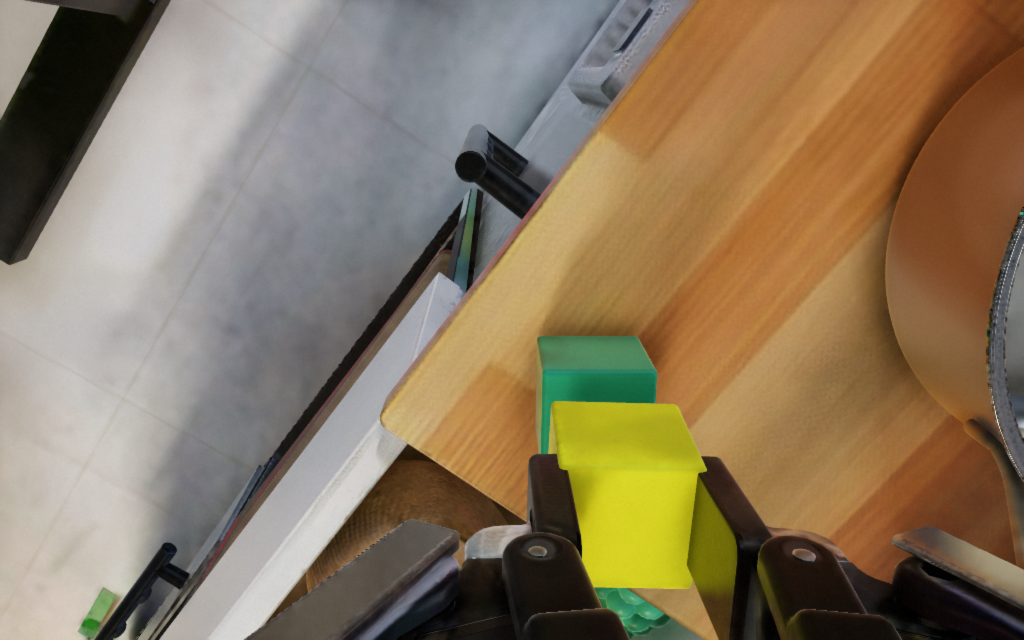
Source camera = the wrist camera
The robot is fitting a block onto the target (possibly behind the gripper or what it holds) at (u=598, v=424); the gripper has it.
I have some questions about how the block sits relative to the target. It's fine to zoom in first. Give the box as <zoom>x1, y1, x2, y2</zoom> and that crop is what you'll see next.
<zoom>450, 270, 730, 550</zoom>
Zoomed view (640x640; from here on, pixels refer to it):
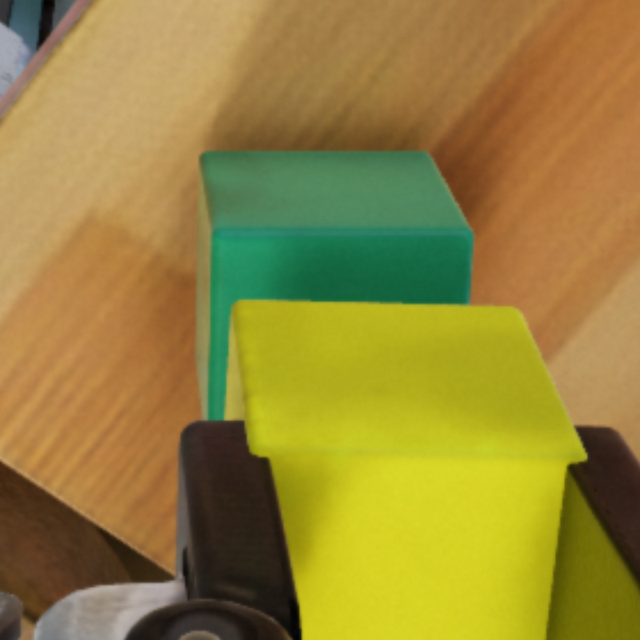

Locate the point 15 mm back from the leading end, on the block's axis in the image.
(385, 507)

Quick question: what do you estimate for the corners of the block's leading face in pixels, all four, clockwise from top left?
(230, 295), (521, 302), (491, 550), (216, 544)

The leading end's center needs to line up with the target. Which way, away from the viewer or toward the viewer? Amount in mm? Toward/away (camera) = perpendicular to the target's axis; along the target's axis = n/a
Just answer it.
0.3 mm toward

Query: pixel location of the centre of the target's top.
(339, 352)

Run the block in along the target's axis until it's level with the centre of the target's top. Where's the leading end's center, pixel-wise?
(342, 353)

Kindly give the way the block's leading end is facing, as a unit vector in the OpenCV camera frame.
[-0.01, -0.35, 0.94]

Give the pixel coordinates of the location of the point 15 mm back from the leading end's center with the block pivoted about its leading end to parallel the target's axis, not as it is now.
(387, 498)

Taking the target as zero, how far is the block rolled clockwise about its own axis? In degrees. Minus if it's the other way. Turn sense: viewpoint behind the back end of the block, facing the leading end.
1

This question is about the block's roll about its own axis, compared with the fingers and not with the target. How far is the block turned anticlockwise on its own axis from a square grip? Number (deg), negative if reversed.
0

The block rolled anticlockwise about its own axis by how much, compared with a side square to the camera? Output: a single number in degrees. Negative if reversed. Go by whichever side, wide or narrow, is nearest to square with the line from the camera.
-17

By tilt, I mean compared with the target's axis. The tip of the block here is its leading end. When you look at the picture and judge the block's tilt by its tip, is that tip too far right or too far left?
The tip is too far right.

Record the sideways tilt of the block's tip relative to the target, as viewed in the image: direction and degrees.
Right, 2°

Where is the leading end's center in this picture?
(365, 426)

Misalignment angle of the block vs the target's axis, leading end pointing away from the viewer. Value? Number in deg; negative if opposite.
-3

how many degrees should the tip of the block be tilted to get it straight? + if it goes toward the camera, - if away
-3°
